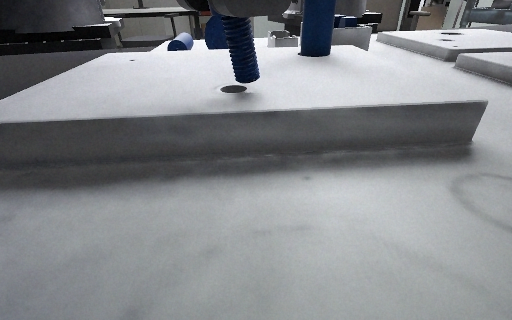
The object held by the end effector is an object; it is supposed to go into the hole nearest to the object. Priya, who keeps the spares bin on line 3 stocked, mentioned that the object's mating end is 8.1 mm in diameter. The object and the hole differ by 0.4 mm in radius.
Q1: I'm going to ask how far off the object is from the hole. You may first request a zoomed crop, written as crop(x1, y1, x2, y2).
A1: crop(190, 10, 300, 120)
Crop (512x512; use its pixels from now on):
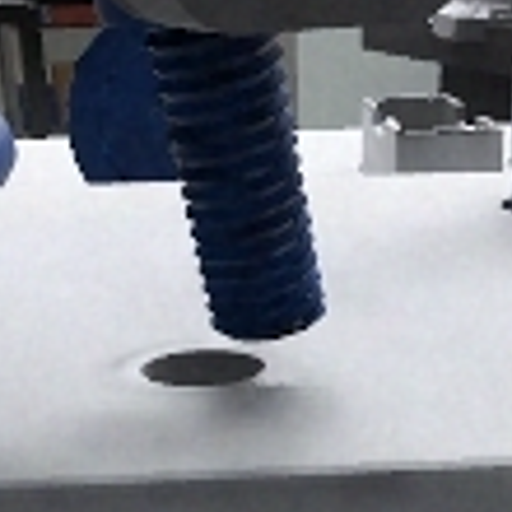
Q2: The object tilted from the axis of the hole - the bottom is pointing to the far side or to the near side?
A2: Far side
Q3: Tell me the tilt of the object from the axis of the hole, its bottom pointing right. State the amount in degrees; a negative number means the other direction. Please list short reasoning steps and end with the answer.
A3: Bottom at (269, 318)
10 mm back along its center line: (239, 172)
If it were straight, that would be at (263, 164)
The difference has a component of 24.9 px left
At about 15.36 px/mm, that's 24.9 / 15.36 = 1.6 mm
Its back end leans asin(1.6 / 10) = 9° that way, so its bottom points right
Answer: 9
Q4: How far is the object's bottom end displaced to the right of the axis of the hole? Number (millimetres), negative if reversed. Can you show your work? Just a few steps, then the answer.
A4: Bottom at (269, 318), hole at (202, 366)
Gap along the axis ≈ 4.1 mm
Pushed straight in, it lands at (271, 376)
Its miss has a component of 68.4 px right
Scale that way ≈ 13.78 px/mm
Offset = 68.4 / 13.78 = 5.0 mm
Answer: 5.0
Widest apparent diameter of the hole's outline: 123 px
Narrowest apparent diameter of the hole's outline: 36 px
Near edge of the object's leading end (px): (273, 342)
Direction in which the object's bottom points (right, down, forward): [0.17, 0.75, 0.64]
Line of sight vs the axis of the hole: 74°
